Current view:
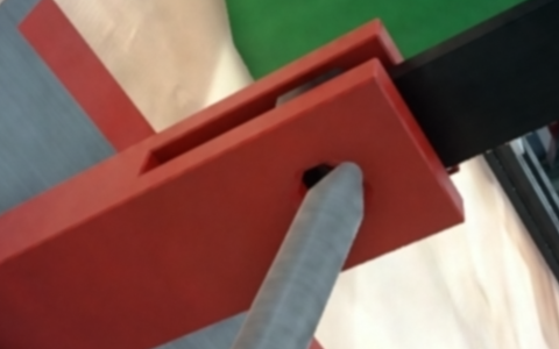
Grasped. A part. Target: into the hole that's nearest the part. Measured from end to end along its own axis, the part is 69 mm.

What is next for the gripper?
Tilt the part's rear end 13° right and 8° towards the camera, pivoting on its leading end. Shift the part 1.9 mm left and 8.9 mm away from the camera. Then guide it straight in.

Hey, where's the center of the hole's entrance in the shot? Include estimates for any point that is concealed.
[331, 194]

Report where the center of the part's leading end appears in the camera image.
[350, 170]

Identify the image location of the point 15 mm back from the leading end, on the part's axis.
[305, 270]

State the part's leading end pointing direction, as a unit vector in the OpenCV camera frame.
[0.34, -0.63, 0.70]

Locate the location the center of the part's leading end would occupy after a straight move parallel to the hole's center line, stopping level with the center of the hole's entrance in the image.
[354, 130]
